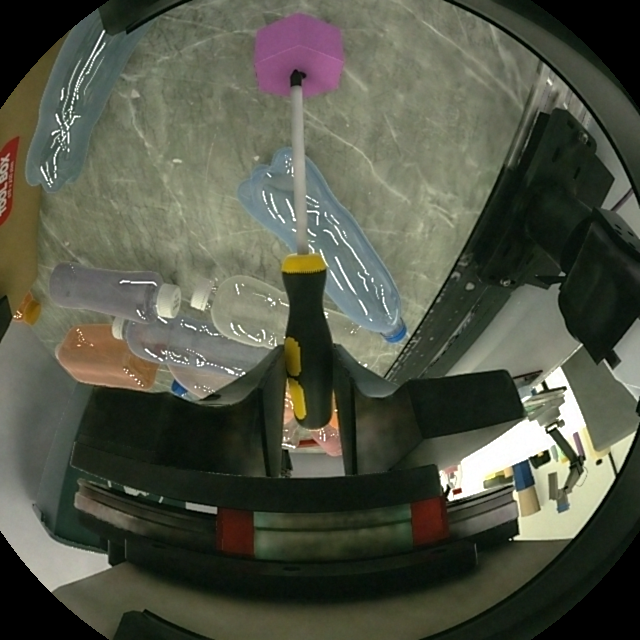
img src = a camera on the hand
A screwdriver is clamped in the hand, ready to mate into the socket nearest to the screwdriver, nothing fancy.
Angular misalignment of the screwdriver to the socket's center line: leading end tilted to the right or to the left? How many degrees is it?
0 deg
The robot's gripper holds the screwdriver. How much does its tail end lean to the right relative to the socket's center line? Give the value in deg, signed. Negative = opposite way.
0
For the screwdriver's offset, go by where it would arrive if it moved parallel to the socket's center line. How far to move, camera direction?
6.2 mm away from the camera.
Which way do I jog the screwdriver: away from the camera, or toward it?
away
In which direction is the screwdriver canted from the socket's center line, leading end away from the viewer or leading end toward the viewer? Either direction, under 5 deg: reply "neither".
toward
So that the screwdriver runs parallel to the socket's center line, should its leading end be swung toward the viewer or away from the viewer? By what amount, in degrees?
8 deg away
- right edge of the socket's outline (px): (305, 75)
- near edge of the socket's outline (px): (298, 71)
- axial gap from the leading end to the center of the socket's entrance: 0.6 mm
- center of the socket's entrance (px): (298, 75)
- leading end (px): (295, 70)
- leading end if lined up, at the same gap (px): (298, 76)
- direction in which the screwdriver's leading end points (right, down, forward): [-0.04, -0.93, -0.37]
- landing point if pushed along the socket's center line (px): (295, 69)
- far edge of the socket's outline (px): (298, 79)
